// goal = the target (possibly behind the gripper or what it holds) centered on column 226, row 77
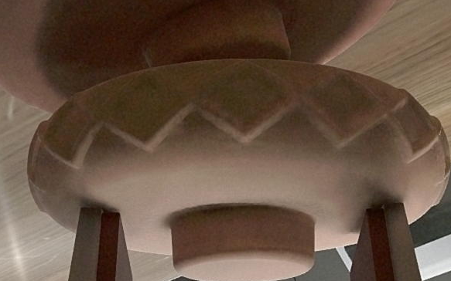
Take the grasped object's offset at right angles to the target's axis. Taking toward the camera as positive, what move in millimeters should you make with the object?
6.9 mm
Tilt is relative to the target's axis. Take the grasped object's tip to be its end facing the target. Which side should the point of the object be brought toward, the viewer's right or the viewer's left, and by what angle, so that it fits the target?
The viewer's left, 15.0°
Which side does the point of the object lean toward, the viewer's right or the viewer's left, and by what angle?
The viewer's right, 15.0°
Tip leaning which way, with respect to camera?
Away from the camera.
